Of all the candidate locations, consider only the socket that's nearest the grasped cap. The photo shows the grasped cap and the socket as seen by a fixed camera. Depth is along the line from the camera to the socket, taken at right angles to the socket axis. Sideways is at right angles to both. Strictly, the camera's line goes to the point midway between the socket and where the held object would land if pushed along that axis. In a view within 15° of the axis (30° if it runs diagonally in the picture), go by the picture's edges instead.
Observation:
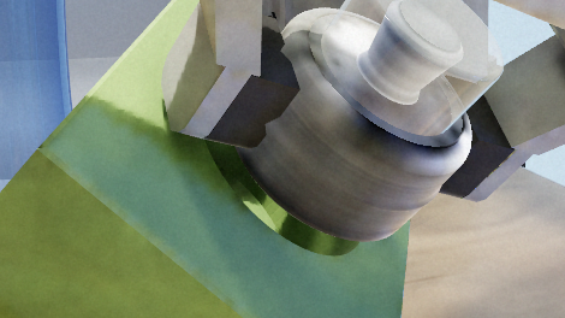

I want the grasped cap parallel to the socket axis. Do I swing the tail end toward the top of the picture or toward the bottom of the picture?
down
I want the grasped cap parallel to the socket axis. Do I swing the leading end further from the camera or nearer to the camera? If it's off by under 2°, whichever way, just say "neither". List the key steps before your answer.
If it were straight, the grasped cap would be seen about 64° from end-on
It's seen about 57° from end-on
Its tail end leans 64 - 57 = 7° nearer to the camera, so its leading end points further from the camera
So: nearer
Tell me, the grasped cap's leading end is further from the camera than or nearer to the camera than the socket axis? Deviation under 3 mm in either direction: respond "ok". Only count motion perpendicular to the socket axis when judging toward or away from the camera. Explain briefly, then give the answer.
Leading end at (319, 161), socket at (285, 164)
Gap along the axis ≈ 5.6 mm
Pushed straight in, it lands at (299, 178)
Its miss has a component of 1.6 px further from the camera
Scale that way ≈ 2.38 px/mm
Offset = 1.6 / 2.38 = 0.7 mm
So: ok
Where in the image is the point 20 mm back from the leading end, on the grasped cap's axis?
(377, 88)
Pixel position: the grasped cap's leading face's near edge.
(274, 205)
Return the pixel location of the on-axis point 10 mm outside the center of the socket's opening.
(320, 133)
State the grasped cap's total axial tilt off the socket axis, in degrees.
11
